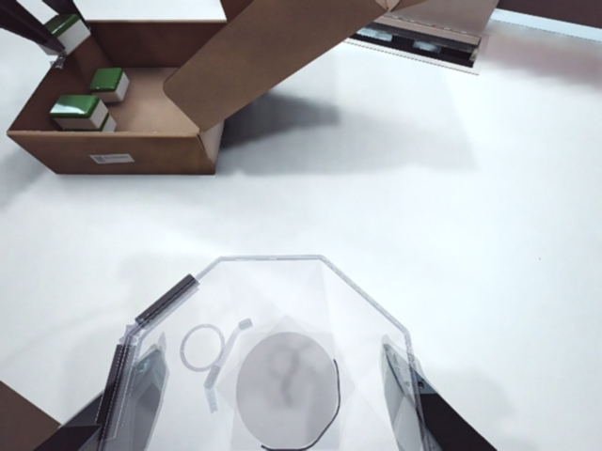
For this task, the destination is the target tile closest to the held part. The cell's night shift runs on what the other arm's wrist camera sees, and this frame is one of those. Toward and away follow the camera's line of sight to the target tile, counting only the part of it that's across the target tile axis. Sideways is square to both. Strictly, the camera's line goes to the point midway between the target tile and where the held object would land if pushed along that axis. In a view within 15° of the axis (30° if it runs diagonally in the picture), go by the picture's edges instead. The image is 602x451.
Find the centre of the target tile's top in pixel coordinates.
(104, 77)
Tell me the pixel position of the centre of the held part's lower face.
(70, 45)
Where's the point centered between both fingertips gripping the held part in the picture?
(73, 40)
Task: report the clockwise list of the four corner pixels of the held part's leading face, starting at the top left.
(47, 56), (73, 34), (92, 34), (67, 57)
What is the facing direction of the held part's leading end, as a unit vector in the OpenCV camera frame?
[0.17, 0.49, 0.85]
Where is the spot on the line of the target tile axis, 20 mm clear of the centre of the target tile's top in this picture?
(94, 62)
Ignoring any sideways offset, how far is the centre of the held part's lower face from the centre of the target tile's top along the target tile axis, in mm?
47.9 mm
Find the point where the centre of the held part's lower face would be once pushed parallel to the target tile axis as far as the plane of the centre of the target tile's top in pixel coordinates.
(98, 84)
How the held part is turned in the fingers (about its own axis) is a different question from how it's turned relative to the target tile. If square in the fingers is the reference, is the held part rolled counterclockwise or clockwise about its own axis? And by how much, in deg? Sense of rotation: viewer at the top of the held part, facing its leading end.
clockwise, 12°
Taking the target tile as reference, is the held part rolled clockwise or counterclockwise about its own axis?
clockwise
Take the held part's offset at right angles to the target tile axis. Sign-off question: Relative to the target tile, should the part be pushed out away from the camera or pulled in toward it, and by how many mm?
Out away from the camera, 7.8 mm
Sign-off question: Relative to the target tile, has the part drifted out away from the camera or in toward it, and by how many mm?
In toward the camera, 7.8 mm
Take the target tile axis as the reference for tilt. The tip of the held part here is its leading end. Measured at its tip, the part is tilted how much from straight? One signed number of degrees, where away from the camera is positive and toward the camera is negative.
-7°
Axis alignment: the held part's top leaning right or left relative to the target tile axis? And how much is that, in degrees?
left, 6°
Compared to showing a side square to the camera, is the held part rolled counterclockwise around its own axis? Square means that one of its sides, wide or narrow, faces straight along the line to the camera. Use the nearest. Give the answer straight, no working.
yes
